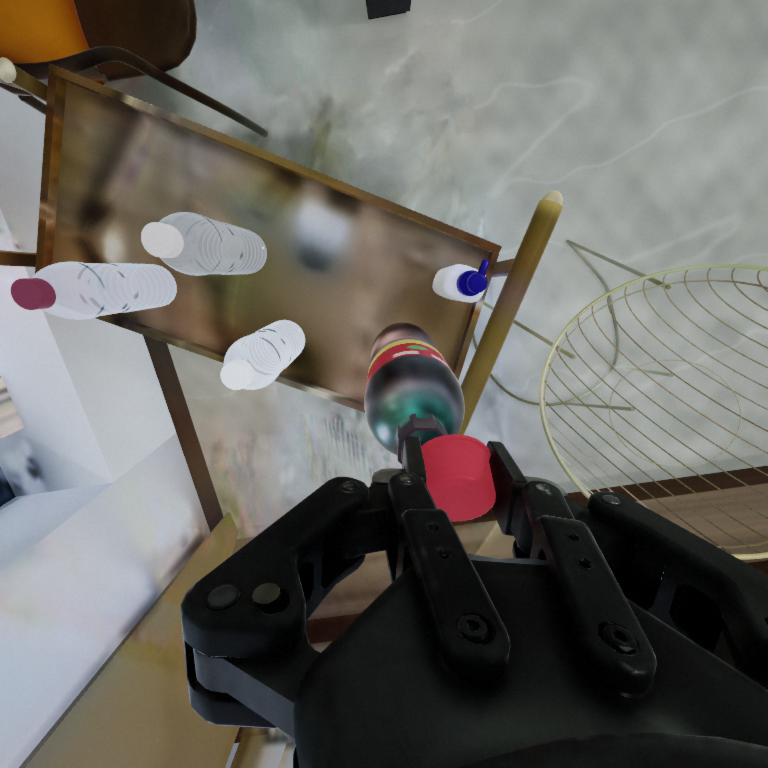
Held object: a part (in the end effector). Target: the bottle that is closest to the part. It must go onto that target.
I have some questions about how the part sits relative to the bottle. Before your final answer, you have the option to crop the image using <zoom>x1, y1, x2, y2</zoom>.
<zoom>360, 380, 540, 560</zoom>
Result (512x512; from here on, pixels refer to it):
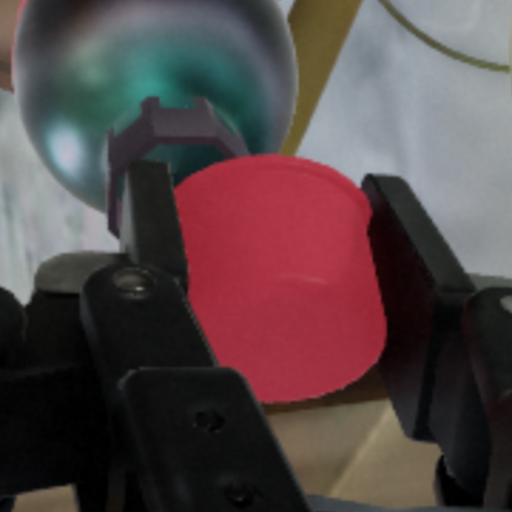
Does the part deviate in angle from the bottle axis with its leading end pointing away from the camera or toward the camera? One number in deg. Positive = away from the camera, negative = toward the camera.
-20
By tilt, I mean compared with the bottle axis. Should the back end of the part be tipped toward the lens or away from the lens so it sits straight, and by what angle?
Toward the lens, 20°
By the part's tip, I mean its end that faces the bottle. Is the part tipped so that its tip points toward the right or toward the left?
Its tip points toward the right.
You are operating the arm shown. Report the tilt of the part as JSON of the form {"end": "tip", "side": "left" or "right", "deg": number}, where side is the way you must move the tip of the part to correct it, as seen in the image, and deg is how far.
{"end": "tip", "side": "left", "deg": 10}
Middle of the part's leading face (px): x=262, y=227
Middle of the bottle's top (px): x=181, y=204
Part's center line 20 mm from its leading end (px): x=276, y=341
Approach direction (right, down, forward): [-0.01, -0.29, 0.96]
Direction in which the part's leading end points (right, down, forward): [0.05, -0.63, 0.78]
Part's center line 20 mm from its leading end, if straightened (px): x=290, y=299
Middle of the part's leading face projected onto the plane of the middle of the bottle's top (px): x=249, y=192
